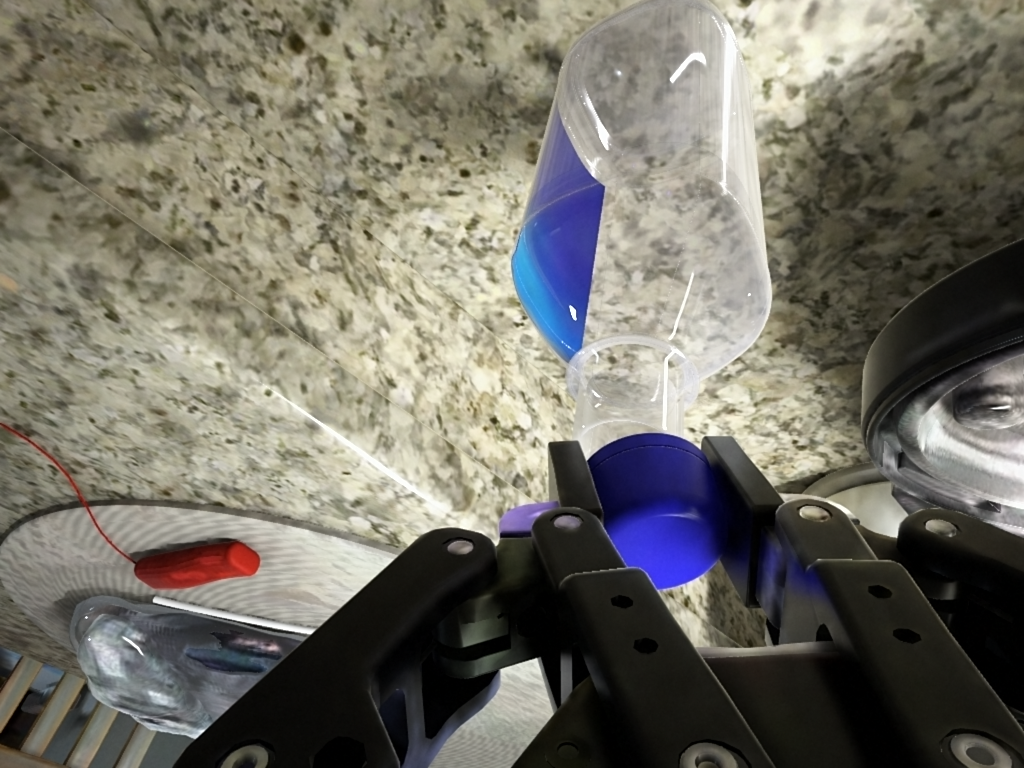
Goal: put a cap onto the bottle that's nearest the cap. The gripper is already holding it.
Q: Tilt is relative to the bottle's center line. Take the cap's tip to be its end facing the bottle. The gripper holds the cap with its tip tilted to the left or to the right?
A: The tip is tilted to the left.

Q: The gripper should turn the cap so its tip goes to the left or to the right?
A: So the tip goes to the right.

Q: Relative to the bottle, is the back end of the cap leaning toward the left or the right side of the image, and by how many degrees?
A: Toward the right side, 12 degrees

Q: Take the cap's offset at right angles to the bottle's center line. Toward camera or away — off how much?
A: 2.6 mm away from the camera.

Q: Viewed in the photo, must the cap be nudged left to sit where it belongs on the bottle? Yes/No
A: Yes

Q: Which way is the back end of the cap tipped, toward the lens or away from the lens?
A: Toward the lens

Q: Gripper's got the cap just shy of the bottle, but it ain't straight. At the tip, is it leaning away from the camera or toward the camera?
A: Away

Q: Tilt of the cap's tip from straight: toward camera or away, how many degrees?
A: Away, 10°
